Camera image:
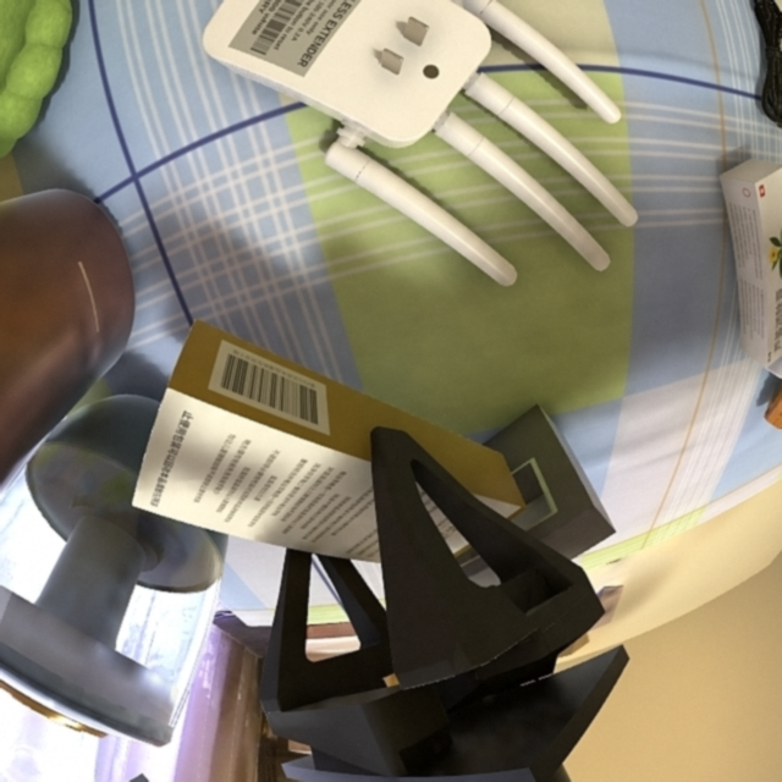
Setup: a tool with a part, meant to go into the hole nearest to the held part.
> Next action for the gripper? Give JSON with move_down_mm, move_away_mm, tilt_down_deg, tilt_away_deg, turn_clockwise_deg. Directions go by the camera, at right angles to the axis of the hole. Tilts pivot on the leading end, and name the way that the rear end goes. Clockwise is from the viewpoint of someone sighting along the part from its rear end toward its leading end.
{"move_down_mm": -4.1, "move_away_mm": -5.4, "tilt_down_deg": -14, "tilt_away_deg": 5, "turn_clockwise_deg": -1}
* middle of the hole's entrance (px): (488, 518)
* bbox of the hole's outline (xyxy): [437, 461, 552, 572]
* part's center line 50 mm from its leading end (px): (387, 494)
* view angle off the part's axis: 42°
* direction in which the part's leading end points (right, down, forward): [0.78, 0.36, 0.51]
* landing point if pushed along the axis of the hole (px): (477, 520)
